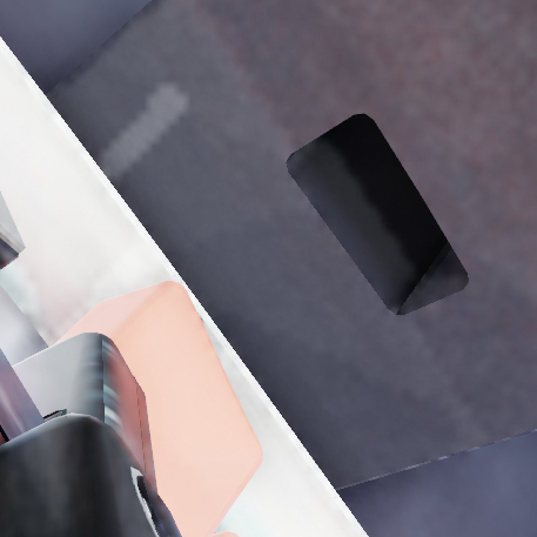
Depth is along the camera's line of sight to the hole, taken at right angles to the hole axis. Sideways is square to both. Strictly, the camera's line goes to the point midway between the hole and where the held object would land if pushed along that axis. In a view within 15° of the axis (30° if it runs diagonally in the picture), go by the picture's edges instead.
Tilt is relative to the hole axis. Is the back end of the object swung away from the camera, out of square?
No
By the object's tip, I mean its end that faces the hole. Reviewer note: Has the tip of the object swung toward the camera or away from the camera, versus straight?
The tip has swung 5° away from the camera.
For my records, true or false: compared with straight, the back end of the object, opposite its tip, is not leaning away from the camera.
True
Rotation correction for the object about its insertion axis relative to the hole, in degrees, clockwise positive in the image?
-11
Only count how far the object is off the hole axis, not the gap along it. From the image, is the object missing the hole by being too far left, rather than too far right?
Yes
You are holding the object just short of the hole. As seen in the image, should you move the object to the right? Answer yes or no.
Yes
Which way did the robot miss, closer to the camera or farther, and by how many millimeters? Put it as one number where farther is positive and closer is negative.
+7.4 mm
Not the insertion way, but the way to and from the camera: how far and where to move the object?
7.4 mm closer to the camera
